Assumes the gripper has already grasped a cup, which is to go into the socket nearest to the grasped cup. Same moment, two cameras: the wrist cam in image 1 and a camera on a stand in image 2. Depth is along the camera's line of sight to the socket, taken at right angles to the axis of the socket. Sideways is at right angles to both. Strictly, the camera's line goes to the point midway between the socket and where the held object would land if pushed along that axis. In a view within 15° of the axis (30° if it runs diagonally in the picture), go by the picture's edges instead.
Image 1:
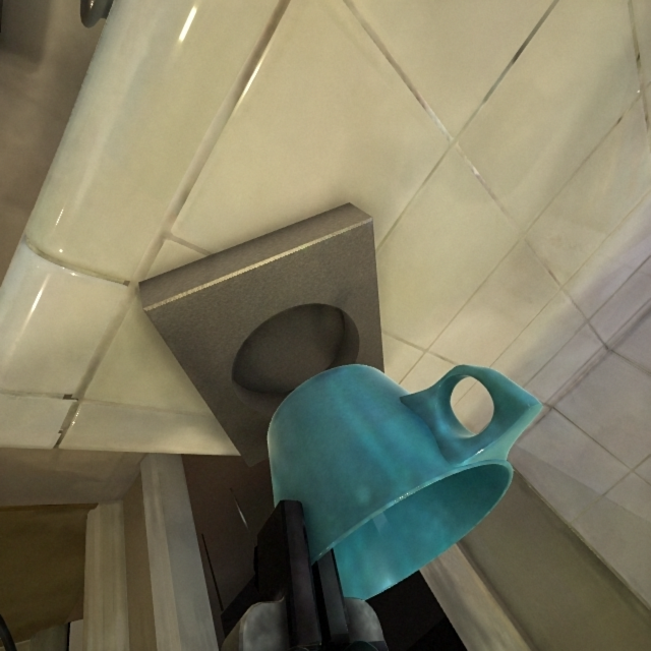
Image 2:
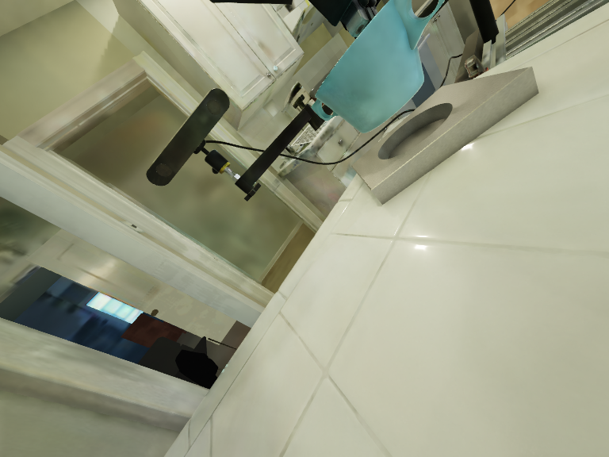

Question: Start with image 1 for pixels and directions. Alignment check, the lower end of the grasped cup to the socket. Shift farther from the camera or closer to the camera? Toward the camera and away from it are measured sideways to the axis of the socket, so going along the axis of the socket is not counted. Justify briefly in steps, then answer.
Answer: Image 1: leading end at [332, 414], socket at [301, 363]
Image 2: leading end at [390, 109], socket at [410, 132]
Let g be the gap along the axis, d the offset away from image 1's camera, and s the offset to the right in image 1
s ≈ -0.3 mm
In image 1 it looks 29.5 mm out along the axis: 0.74 g + 0.67 d = 29.5
In image 2 it looks 32.5 mm out along the axis: 0.94 g - 0.15 d - 0.31 s = 32.5
Solving: g = 35.3 mm, d = 5.1 mm
Answer: closer
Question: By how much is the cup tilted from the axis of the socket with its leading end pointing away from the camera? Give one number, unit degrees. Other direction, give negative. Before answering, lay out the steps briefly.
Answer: If it were straight, the cup would be seen about 57° from end-on
It's seen about 57° from end-on
Its rear end leans 57 - 57 = 0°
Answer: 0
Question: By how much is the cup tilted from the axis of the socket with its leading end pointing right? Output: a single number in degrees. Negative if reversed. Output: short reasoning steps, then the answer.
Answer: Leading end at [332, 414]
50 mm back along its center line: [386, 507]
If it were straight, that would be at [389, 506]
The difference has a component of 3.3 px left
At about 2.54 px/mm, that's 3.3 / 2.54 = 1.3 mm
Its rear end leans asin(1.3 / 50) = 1° that way, so its leading end points right
Answer: 1
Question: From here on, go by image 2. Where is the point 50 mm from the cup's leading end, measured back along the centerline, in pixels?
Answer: [362, 64]
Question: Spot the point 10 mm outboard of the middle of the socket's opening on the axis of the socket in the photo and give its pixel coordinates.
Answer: [405, 125]
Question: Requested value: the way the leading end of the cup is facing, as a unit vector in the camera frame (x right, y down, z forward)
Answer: [0.69, 0.64, 0.34]
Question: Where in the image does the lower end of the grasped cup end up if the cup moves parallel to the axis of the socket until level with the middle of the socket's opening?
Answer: [406, 136]
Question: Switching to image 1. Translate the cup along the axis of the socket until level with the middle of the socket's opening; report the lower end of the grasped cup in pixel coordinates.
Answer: [303, 368]
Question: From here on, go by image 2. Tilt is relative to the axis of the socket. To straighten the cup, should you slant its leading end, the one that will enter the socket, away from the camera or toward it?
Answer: away
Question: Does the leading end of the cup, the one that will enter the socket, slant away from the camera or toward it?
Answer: toward
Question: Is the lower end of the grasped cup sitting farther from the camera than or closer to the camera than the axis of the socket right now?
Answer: closer
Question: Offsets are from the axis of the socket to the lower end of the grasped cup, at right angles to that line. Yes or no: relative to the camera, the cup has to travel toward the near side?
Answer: No
